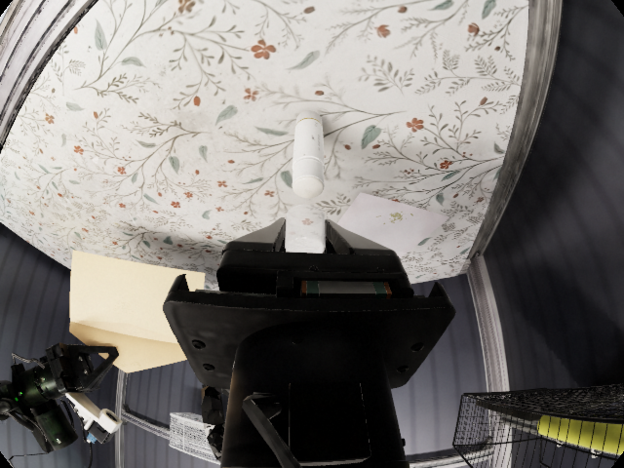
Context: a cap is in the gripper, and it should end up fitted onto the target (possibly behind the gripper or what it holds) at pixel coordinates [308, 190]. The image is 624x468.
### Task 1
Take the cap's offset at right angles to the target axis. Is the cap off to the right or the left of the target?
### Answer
It's off to the left.

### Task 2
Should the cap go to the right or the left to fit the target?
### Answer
It should go to the right.

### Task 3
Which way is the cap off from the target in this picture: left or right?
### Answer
left
